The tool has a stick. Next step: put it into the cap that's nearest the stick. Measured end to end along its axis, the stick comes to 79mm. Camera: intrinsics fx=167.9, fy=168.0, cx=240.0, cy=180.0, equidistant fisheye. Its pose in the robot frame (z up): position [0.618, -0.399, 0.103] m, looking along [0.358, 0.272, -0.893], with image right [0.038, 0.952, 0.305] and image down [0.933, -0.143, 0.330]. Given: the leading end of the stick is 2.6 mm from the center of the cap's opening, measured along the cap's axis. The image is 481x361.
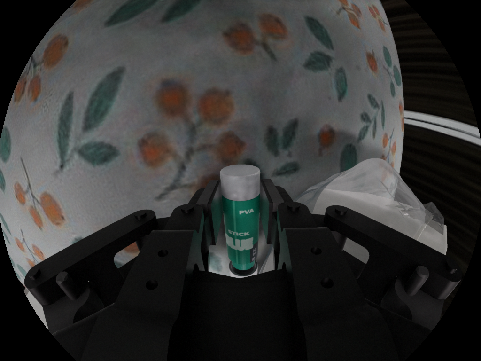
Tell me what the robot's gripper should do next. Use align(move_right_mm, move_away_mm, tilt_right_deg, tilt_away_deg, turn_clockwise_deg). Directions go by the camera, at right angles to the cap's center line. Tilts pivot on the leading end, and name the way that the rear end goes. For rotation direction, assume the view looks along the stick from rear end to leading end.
align(-0.1, -1.9, 0, 1, 0)
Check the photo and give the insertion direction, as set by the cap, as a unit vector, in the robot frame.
[1.00, 0.00, 0.00]
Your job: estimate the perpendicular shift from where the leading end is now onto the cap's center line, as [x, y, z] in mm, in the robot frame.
[0.0, -0.6, 1.8]
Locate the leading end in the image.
(243, 261)
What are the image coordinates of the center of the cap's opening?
(243, 265)
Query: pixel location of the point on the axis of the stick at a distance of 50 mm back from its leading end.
(241, 211)
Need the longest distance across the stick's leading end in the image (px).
23 px
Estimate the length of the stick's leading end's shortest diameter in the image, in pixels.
17 px
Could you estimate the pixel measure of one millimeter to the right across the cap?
1.2
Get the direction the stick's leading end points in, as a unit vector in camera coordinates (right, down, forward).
[0.03, 0.93, 0.37]
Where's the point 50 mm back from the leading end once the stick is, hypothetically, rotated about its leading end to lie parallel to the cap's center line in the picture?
(240, 211)
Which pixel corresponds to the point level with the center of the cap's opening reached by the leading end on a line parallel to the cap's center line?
(243, 263)
